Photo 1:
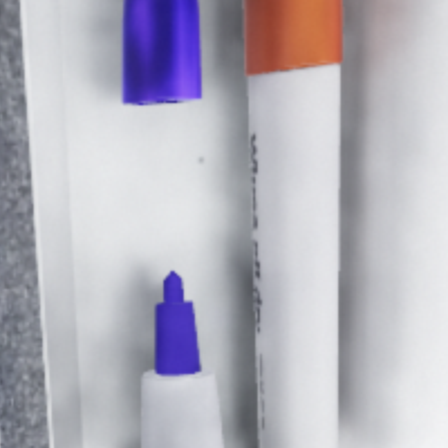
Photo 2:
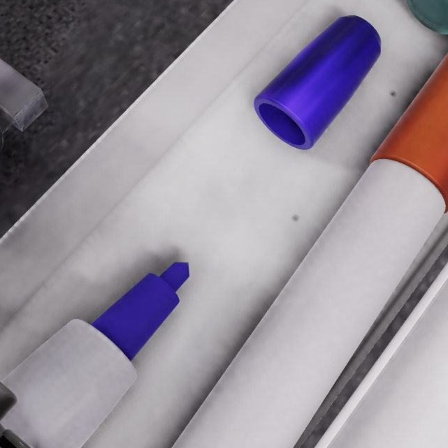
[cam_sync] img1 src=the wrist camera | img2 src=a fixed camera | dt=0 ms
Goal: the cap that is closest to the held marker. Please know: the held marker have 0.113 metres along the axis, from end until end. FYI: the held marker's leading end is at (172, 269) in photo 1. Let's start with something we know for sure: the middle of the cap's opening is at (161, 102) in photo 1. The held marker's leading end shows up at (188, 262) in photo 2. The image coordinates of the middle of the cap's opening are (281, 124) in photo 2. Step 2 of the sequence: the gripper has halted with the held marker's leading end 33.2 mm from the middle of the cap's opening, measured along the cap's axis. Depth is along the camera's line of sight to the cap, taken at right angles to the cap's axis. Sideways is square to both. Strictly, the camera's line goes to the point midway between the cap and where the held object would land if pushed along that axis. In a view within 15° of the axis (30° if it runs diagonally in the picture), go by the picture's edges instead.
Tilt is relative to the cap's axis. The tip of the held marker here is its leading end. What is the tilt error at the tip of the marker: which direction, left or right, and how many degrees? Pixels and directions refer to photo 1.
Left, 3°

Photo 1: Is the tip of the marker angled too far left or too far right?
Too far left

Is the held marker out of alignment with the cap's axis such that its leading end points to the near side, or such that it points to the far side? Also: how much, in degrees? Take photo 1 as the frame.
8° to the far side

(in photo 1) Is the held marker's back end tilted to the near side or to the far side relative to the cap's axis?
Near side

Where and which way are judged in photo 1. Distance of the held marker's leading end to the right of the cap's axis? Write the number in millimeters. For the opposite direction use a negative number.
1.8

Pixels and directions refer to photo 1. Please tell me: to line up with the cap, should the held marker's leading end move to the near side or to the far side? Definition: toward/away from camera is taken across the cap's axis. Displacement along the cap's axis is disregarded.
Near side

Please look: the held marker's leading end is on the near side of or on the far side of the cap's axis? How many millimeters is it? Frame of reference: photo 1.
4.0 mm to the far side
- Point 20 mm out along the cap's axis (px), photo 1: (162, 208)
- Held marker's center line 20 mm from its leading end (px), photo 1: (177, 362)
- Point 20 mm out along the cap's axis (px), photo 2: (218, 196)
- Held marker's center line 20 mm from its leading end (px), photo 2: (113, 339)
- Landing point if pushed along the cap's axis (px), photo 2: (294, 139)
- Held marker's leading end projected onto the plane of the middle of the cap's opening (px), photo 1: (170, 102)
